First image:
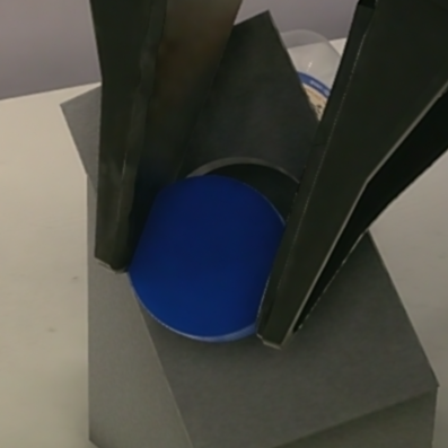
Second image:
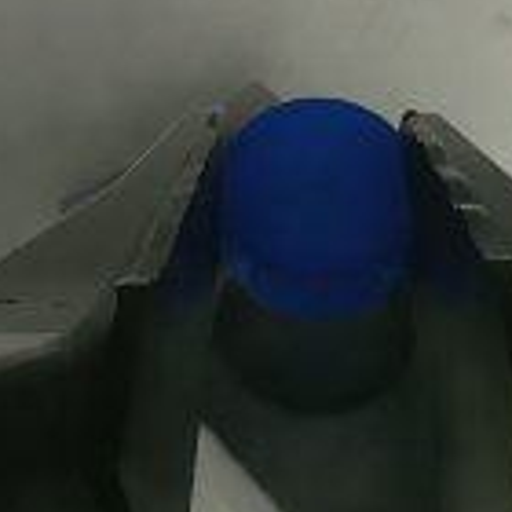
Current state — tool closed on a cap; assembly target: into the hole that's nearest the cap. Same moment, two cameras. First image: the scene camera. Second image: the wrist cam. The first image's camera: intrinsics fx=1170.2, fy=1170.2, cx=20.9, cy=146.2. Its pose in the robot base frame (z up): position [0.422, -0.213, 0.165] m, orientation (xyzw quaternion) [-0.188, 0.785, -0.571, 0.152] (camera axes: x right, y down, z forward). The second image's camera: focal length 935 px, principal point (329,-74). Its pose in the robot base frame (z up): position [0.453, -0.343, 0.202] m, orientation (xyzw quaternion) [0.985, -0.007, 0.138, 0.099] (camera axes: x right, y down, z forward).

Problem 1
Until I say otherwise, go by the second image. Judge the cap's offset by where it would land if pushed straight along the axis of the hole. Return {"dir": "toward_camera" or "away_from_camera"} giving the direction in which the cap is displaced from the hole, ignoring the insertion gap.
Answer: {"dir": "away_from_camera"}

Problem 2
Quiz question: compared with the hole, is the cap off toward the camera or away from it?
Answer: Away from it

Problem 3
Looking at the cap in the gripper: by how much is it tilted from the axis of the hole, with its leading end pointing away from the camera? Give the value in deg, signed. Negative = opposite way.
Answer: 1.0

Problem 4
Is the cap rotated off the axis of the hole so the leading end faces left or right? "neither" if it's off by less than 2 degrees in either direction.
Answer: neither

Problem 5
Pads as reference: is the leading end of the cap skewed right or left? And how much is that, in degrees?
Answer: 0.2 degrees left

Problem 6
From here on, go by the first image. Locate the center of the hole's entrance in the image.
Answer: (238,237)

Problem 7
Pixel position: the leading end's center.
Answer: (215,261)

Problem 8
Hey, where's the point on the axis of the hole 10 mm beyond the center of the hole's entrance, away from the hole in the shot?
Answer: (231,231)

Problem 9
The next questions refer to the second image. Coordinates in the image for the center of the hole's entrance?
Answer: (315,303)

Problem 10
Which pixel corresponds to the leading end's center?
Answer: (317,221)

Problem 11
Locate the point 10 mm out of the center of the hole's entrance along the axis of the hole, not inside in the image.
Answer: (316,270)

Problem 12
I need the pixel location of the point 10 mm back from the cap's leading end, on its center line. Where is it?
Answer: (318,184)

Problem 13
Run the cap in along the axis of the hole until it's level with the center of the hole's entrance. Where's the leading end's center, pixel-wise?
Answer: (316,263)

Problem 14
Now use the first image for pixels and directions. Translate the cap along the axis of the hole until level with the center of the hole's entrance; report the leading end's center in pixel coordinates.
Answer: (224,267)
